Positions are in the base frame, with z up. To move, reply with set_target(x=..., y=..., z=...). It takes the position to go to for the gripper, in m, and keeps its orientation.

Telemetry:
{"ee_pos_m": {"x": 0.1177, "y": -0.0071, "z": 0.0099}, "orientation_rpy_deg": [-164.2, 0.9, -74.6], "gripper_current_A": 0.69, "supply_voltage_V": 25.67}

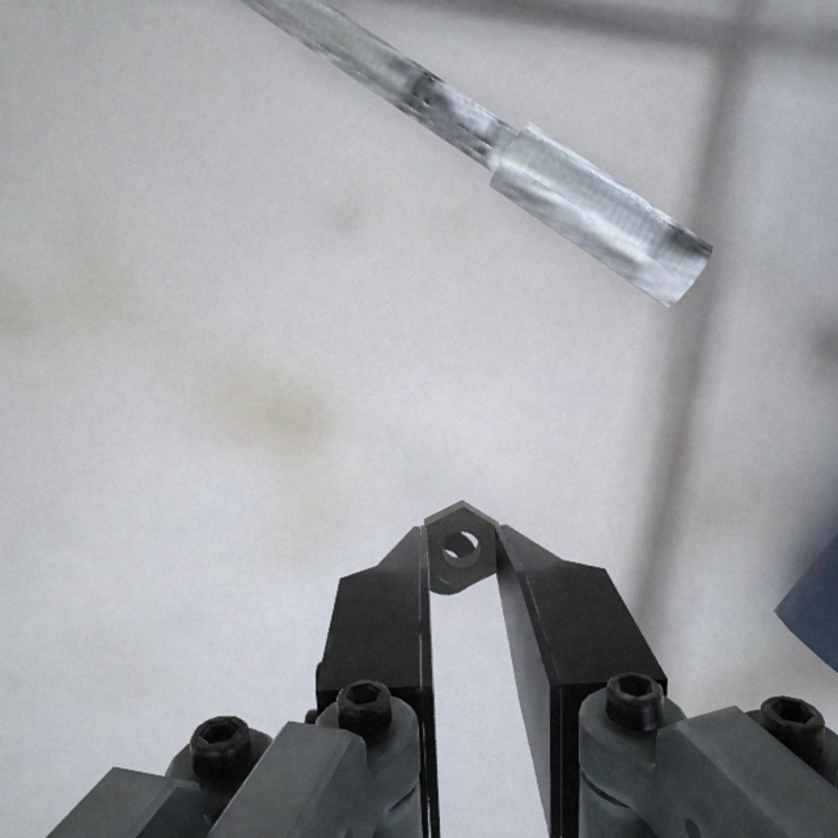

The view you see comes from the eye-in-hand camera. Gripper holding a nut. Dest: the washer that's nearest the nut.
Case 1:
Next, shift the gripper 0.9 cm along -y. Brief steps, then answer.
Now at {"x": 0.1177, "y": -0.0071, "z": 0.0099}
Move by {"x": 0.0000, "y": -0.0090, "z": 0.0000}
x: 0.1177 + 0.0000 = 0.1177
y: -0.0071 - 0.0090 = -0.0161
z: 0.0099 + 0.0000 = 0.0099
=> set_target(x=0.1177, y=-0.0161, z=0.0099)
